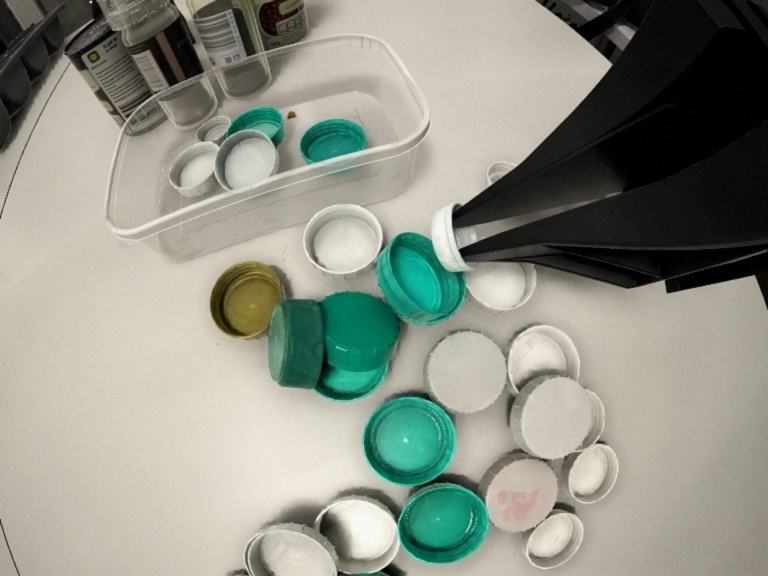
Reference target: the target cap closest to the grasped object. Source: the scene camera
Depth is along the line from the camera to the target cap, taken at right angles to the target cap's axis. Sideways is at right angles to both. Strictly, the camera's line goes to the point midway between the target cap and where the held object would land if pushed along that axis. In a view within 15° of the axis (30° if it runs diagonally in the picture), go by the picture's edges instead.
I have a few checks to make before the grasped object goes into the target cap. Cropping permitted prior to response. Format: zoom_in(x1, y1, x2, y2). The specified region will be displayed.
zoom_in(330, 160, 510, 340)
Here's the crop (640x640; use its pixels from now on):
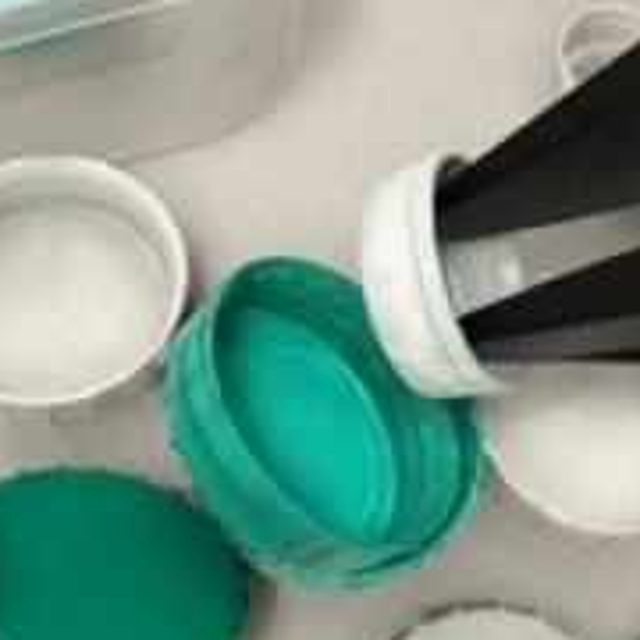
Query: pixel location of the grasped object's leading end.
[405, 289]
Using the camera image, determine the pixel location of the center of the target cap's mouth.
[344, 396]
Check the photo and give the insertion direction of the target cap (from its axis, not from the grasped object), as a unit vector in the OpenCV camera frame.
[-0.58, 0.41, 0.70]
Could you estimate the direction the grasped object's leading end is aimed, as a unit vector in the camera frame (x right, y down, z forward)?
[-0.80, 0.16, 0.57]
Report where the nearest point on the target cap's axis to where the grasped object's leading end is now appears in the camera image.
[435, 334]
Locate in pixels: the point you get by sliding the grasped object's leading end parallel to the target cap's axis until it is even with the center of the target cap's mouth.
[316, 354]
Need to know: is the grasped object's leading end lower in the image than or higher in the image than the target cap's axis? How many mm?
6 mm higher
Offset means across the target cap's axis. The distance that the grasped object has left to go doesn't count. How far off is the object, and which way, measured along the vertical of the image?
6 mm toward the top
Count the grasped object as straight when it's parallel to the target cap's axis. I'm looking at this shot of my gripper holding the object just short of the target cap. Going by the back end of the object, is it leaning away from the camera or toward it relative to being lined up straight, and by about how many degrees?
Away from the camera, 7°
